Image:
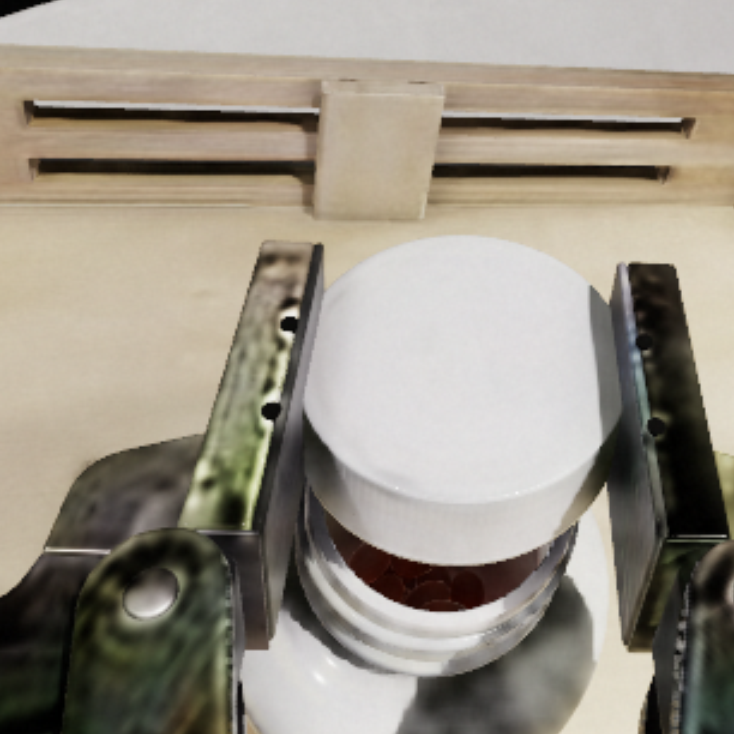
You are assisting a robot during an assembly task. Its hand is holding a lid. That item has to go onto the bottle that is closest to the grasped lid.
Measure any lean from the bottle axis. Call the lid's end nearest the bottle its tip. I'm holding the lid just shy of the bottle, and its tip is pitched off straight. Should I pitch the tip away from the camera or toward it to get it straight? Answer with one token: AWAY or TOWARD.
AWAY
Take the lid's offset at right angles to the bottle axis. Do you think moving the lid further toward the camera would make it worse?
No
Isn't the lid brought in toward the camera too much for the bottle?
No
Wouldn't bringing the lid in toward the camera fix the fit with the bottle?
Yes
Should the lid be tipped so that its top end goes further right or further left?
right
